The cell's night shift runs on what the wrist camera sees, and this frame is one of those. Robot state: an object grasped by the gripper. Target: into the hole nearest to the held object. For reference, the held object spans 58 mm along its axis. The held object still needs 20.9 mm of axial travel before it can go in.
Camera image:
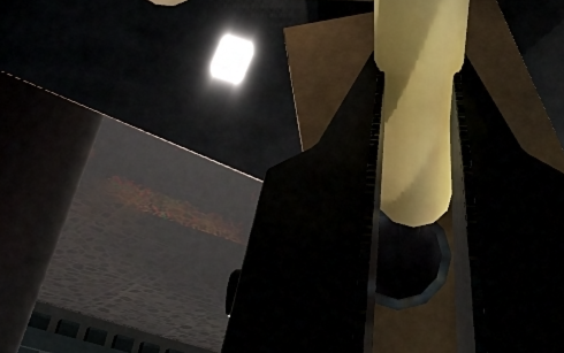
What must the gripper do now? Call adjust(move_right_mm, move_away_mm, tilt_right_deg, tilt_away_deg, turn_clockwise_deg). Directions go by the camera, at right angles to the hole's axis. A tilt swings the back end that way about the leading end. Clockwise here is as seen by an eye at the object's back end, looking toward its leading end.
adjust(-2.1, -3.0, 1, -10, 0)
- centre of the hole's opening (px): (399, 254)
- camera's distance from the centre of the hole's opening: 15.9 cm
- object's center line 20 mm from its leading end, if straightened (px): (417, 136)
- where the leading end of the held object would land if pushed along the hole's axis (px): (410, 240)
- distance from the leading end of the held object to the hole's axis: 3.6 mm
